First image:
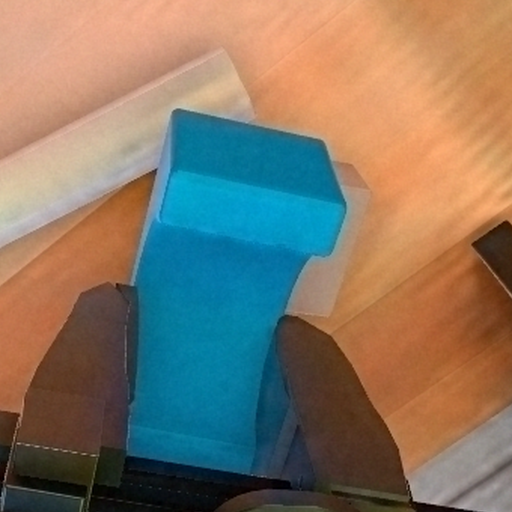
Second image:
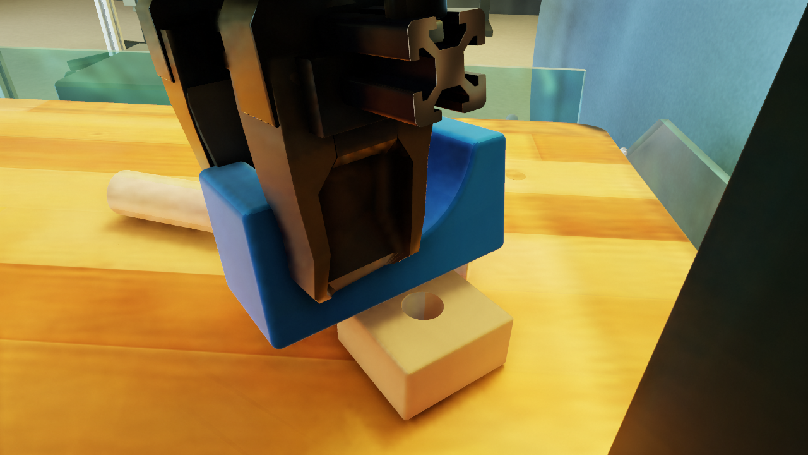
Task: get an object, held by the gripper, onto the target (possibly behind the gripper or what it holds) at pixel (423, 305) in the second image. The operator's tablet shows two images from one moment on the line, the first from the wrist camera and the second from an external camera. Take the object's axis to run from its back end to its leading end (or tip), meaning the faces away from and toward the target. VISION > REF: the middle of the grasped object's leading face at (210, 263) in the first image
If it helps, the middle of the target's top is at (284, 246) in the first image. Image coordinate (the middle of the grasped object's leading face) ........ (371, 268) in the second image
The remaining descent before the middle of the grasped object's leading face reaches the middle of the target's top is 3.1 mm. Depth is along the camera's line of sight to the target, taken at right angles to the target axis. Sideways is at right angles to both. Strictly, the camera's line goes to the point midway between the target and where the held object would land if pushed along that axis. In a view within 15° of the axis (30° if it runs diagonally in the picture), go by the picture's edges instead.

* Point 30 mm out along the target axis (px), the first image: (322, 325)
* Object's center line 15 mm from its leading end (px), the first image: (212, 302)
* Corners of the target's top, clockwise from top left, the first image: (231, 166), (374, 188), (332, 318), (196, 302)
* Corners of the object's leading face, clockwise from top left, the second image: (227, 289), (433, 211), (506, 248), (275, 355)
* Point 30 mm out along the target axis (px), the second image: (429, 187)
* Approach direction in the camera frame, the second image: [-0.02, 0.85, 0.53]
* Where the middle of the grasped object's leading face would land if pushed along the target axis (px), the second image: (371, 278)
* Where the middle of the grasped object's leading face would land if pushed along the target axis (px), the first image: (208, 256)
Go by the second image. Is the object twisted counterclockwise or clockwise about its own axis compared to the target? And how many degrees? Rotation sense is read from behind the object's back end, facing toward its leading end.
1° clockwise
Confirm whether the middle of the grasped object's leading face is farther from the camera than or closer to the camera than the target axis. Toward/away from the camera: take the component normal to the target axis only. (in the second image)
Farther
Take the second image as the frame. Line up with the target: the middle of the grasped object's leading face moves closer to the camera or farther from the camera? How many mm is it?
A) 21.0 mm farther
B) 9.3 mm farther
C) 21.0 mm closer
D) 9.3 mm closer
D
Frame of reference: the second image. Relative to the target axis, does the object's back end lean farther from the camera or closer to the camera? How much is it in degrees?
5° farther
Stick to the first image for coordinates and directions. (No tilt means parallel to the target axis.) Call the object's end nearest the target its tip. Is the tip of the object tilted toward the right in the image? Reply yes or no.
yes
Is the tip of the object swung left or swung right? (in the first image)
It's swung right.
